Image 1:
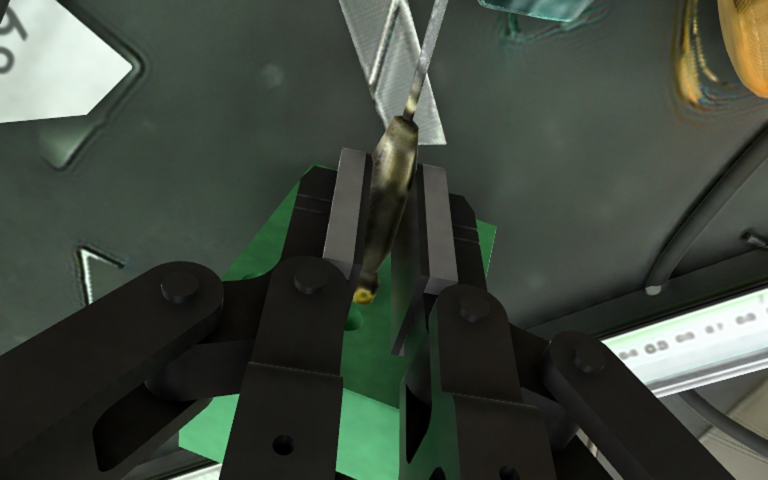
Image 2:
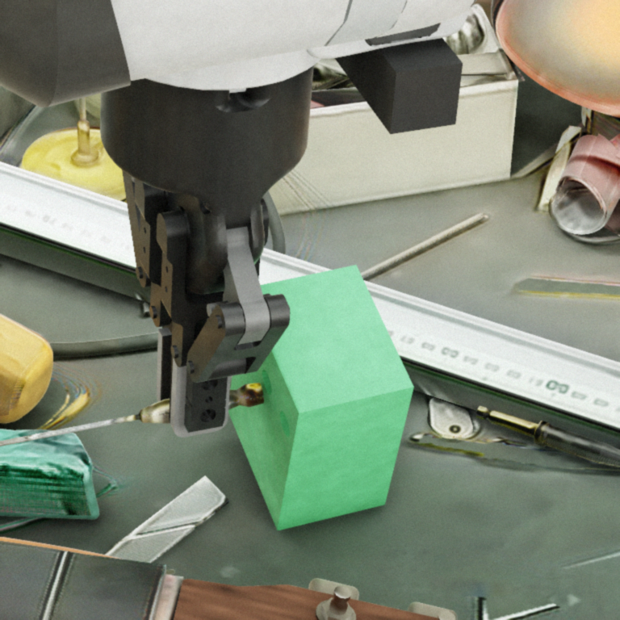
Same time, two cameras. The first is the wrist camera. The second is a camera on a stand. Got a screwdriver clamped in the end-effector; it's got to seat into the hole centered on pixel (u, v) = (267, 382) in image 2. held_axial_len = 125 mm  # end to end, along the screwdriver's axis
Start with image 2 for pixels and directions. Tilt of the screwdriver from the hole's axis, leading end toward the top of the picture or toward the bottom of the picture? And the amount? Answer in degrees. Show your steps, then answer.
Leading end at (262, 392)
50 mm back along its center line: (142, 416)
If it were straight, that would be at (142, 419)
The difference has a component of 3.5 px toward the top of the picture
At about 2.57 px/mm, that's 3.5 / 2.57 = 1.4 mm
Its rear end leans asin(1.4 / 50) = 2° that way, so its leading end points toward the bottom of the picture
So: down, 2°

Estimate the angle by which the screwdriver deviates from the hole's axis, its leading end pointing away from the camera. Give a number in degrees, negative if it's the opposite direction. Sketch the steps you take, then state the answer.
If it were straight, the screwdriver would be seen about 74° from end-on
It's seen about 73° from end-on
Its rear end leans 74 - 73 = 1° nearer to the camera, so its leading end points further from the camera
So: 1

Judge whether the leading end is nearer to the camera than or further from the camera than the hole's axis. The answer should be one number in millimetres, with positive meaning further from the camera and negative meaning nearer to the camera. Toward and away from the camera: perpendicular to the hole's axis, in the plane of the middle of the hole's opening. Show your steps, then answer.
Image 2: leading end at (262, 392), hole at (267, 382)
Image 1: leading end at (356, 295), hole at (341, 315)
Let g be the gap along the axis, d the offset away from image 2's camera, and s the offset downward in image 2
s ≈ 3.6 mm
In image 2 it looks 2.5 mm out along the axis: 0.96 g + 0.28 d = 2.5
In image 1 it looks 2.2 mm across the axis (right is positive): 0.67 d - 0.74 s = 2.2
Solving: g = 0.5 mm, d = 7.3 mm
So: 7.3

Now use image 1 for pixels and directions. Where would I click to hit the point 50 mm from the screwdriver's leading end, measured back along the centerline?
(405, 124)

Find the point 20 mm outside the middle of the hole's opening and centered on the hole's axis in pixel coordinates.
(358, 254)

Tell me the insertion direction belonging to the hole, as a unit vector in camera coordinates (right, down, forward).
[-0.22, 0.76, 0.61]

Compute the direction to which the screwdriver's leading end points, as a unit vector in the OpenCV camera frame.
[-0.22, 0.74, 0.64]

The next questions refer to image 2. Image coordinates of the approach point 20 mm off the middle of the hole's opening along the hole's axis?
(218, 393)

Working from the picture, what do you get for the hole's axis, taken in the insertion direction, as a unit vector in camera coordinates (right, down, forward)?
[0.93, -0.20, 0.30]

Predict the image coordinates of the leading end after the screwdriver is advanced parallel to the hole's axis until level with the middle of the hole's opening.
(264, 392)

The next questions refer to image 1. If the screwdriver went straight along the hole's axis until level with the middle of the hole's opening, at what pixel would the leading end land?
(356, 296)
